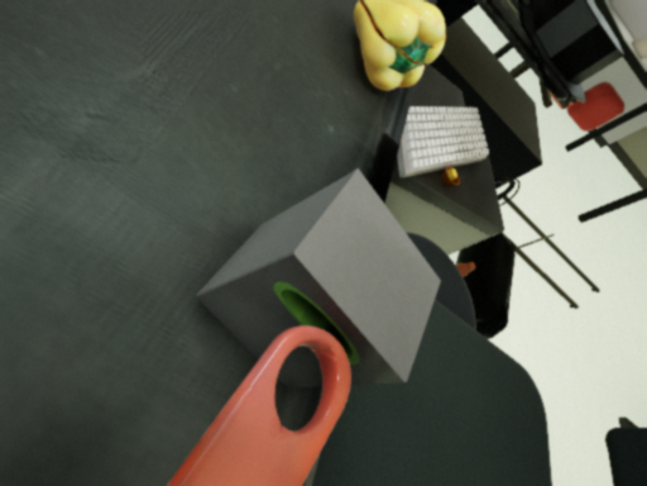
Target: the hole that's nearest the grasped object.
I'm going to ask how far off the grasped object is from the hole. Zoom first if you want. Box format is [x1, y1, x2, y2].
[180, 186, 480, 486]
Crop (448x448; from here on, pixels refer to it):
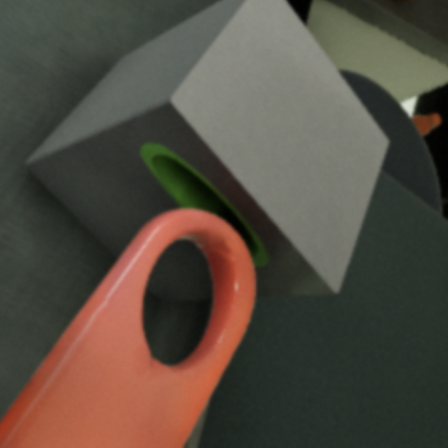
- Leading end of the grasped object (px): [224, 230]
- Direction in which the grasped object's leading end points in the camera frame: [0.45, -0.59, 0.67]
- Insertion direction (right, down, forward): [0.43, -0.61, 0.67]
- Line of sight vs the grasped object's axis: 59 degrees
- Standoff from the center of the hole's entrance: 3.3 mm
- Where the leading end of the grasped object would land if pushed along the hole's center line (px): [233, 215]
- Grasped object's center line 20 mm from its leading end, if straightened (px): [167, 337]

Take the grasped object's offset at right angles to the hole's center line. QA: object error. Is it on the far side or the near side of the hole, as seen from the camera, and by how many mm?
Near side, 2.3 mm

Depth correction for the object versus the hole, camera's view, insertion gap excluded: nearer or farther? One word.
farther
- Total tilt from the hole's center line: 1 degree
